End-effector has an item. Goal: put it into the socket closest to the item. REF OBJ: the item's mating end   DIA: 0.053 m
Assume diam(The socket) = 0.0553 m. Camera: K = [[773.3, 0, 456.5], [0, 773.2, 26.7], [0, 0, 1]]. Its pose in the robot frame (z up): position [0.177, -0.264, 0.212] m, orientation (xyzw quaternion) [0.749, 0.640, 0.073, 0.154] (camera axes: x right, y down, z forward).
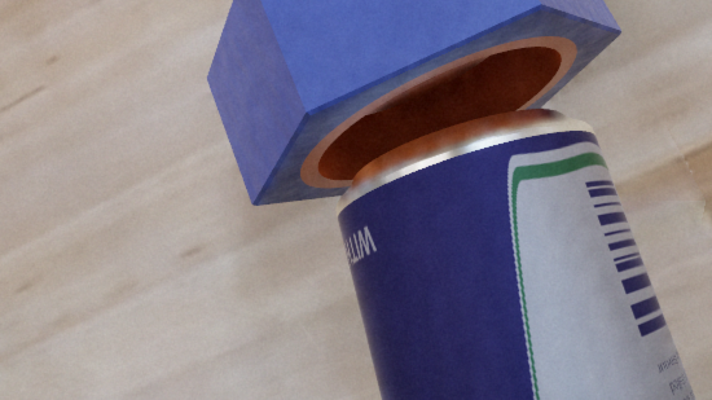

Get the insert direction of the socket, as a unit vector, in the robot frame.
[-0.74, -0.35, -0.57]
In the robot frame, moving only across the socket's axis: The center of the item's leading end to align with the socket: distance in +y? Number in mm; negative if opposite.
-0.4
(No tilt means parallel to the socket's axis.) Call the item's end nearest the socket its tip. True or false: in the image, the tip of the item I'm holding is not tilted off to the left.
True
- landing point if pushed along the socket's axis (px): (442, 113)
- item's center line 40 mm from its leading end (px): (523, 357)
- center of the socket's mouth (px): (443, 118)
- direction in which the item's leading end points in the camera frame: [-0.29, -0.89, 0.36]
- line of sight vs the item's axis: 78°
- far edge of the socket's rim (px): (456, 145)
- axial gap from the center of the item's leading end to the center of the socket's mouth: 8.5 mm
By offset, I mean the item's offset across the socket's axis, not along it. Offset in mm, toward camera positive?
3.6 mm
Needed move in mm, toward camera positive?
-3.6 mm
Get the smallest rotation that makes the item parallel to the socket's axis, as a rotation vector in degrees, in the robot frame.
[-5, 0, 6]
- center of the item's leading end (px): (459, 150)
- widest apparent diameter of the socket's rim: 267 px
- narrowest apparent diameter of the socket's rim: 71 px
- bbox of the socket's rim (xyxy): [317, 47, 561, 180]
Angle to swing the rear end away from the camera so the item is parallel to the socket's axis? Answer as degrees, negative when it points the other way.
0
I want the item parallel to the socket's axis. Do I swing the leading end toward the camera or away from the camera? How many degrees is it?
0°
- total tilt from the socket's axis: 8°
